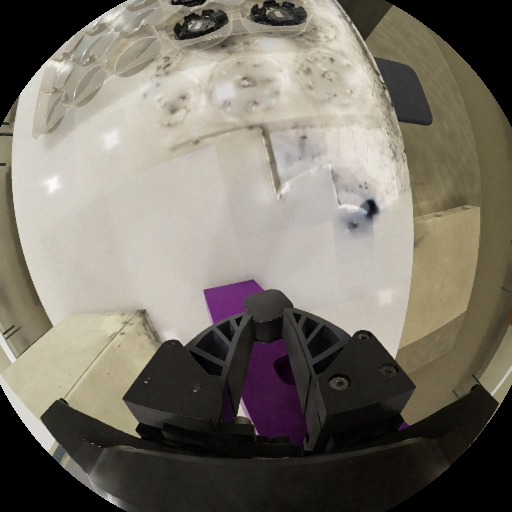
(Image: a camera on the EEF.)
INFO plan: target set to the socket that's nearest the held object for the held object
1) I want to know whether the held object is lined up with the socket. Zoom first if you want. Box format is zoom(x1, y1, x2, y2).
zoom(190, 270, 340, 420)
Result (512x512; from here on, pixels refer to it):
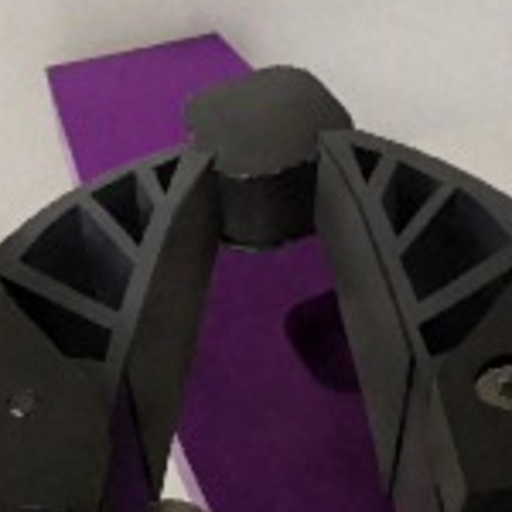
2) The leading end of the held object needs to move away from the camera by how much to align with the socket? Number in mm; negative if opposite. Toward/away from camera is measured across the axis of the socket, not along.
-12
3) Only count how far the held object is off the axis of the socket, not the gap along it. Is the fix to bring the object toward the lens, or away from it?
Toward the lens, 12 mm.
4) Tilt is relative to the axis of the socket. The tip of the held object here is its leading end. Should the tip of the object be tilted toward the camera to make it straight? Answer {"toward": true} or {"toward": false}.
{"toward": true}
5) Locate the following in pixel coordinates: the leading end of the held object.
(269, 196)
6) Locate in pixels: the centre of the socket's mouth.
(361, 331)
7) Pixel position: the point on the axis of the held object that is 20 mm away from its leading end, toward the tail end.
(266, 119)
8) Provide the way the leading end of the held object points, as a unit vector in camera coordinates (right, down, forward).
[0.07, 0.90, 0.44]
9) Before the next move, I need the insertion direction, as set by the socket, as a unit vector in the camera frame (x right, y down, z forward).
[0.07, 0.95, 0.29]
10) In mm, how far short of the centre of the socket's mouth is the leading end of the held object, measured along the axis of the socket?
27 mm
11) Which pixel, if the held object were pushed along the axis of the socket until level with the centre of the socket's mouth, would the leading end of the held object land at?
(273, 290)
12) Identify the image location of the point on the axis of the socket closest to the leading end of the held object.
(368, 237)
